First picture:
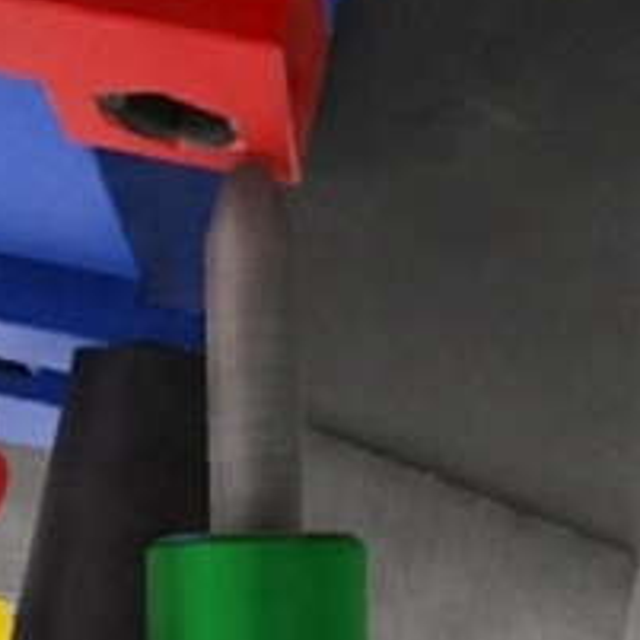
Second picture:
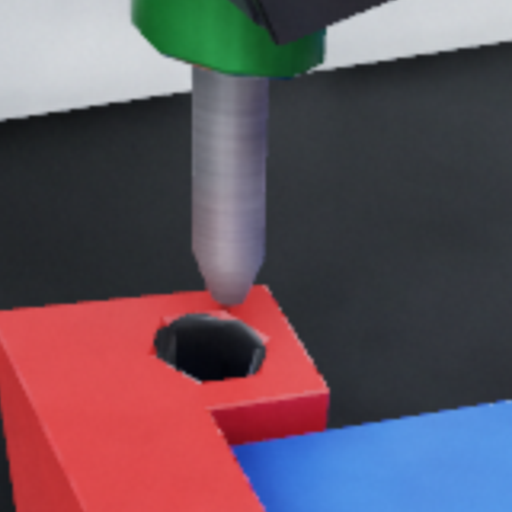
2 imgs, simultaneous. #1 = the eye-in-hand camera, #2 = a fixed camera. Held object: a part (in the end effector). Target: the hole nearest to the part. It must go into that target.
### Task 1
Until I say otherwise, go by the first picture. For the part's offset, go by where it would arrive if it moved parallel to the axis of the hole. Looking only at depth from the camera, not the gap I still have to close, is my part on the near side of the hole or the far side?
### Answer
It's on the far side.

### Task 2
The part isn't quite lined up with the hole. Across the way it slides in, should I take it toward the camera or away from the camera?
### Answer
toward

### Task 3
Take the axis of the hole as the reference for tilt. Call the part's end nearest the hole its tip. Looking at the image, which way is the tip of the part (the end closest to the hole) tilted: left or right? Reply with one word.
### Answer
left

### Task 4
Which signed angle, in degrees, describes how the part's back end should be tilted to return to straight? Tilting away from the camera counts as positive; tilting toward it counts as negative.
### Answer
-2.5°

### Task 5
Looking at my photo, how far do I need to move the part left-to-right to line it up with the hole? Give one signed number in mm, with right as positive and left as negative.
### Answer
-6 mm

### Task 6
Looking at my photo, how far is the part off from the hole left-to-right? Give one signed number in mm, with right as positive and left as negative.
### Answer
+6 mm
